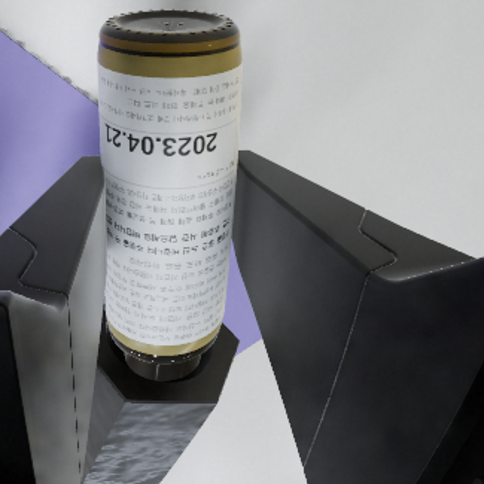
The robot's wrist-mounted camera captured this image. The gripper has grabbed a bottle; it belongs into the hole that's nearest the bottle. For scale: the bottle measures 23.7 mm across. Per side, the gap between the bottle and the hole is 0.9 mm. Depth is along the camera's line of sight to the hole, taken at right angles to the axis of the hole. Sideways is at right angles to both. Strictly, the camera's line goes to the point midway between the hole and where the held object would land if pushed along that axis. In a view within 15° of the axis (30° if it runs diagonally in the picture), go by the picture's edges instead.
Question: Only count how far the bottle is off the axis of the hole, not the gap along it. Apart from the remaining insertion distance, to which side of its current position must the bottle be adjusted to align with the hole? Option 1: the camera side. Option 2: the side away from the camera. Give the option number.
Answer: 2
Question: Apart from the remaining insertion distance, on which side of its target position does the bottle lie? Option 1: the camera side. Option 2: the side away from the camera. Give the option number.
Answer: 1
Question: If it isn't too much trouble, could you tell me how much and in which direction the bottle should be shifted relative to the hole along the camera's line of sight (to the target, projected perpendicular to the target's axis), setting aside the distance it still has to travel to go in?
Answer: 9.1 mm away from the camera
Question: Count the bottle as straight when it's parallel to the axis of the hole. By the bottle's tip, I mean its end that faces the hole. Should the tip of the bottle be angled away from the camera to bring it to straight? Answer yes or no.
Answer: yes
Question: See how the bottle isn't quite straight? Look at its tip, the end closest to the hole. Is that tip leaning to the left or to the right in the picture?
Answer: Right
